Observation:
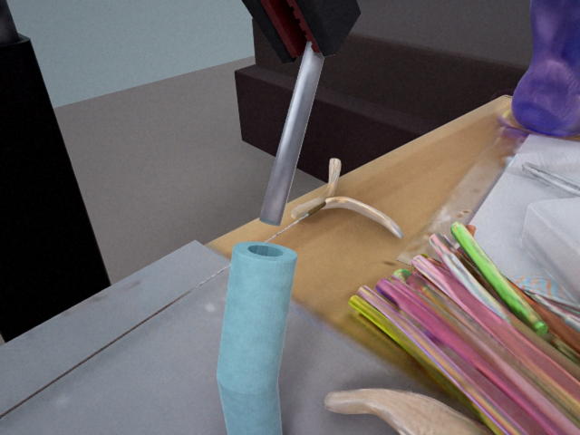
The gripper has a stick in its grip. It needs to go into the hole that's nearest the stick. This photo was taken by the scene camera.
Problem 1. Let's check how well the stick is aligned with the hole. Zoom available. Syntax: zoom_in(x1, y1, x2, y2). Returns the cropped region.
zoom_in(200, 110, 350, 260)
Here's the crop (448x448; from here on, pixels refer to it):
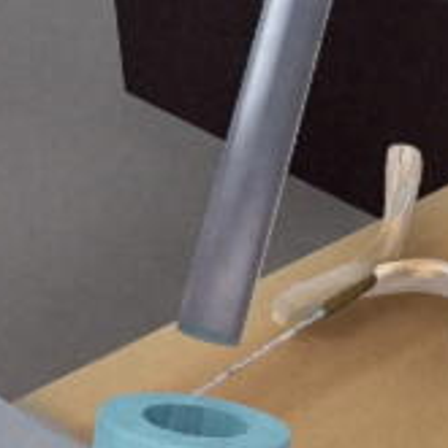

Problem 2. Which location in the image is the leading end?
[208, 337]

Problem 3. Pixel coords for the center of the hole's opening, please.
[195, 420]

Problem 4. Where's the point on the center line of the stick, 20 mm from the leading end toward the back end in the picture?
[256, 157]

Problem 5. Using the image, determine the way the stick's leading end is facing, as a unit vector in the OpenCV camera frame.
[-0.24, 0.95, -0.20]

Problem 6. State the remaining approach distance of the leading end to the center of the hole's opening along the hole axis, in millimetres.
9.1 mm

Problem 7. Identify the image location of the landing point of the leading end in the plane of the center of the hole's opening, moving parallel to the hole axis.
[196, 420]

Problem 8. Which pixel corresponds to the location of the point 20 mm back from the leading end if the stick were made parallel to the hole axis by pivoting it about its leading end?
[236, 144]

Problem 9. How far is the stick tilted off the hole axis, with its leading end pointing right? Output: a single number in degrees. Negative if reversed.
-7

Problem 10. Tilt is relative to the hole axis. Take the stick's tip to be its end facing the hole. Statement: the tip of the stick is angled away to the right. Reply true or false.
false

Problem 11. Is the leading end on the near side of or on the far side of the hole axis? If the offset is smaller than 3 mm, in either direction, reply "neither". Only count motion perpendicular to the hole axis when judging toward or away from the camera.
neither

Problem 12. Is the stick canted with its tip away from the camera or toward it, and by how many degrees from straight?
Tip toward the camera, 23°

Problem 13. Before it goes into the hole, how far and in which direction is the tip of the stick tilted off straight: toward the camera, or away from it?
23° toward the camera
